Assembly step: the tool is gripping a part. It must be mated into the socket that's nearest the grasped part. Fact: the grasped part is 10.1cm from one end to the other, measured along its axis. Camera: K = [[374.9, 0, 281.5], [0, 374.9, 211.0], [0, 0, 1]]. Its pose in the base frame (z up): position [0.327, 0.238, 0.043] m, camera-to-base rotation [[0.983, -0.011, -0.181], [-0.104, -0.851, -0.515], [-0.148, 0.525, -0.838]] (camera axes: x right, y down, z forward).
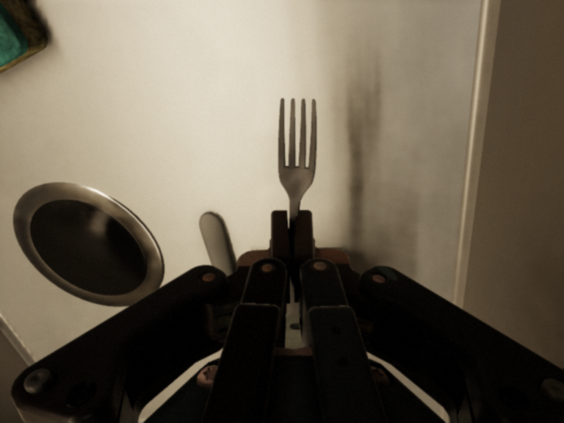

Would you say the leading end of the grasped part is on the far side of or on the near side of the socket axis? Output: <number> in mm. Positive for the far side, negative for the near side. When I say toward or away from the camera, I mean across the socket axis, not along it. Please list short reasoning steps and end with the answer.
Leading end at x=292, y=313, socket at x=297, y=326
Gap along the axis ≈ 12.2 mm
Pushed straight in, it lands at x=296, y=331
Its miss has a component of 4.2 px to the near side
Scale that way ≈ 1.55 px/mm
Offset = 4.2 / 1.55 = 2.7 mm
So: -2.7
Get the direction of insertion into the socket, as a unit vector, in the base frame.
[0.05, -1.00, 0.00]
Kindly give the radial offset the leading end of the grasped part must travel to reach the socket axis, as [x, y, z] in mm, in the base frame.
[0.2, 0.0, -2.9]
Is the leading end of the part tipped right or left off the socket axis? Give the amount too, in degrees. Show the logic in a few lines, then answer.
Leading end at x=292, y=313
50 mm back along its center line: x=294, y=222
If it were straight, that would be at x=275, y=227
The difference has a component of 19.8 px right
At about 2.4 px/mm, that's 19.8 / 2.4 = 8.2 mm
Its rear end leans asin(8.2 / 50) = 9° that way, so its leading end points left
So: left, 9°
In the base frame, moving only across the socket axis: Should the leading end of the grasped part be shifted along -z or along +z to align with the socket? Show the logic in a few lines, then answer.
Move right ≈ 1.0 mm, along [0.96, 0.05, -0.27]
Move to the far side ≈ 2.7 mm, along [-0.27, -0.01, -0.96]
z: 1.0 × -0.27 + 2.7 × -0.96 = -2.9 mm
So: -z
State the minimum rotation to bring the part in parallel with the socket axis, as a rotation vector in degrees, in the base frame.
[5, 0, 9]
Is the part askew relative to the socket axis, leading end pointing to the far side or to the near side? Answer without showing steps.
near side
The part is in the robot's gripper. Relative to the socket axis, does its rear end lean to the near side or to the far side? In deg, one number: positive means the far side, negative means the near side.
+2
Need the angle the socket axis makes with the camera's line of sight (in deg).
43°
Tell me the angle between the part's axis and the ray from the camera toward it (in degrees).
48°
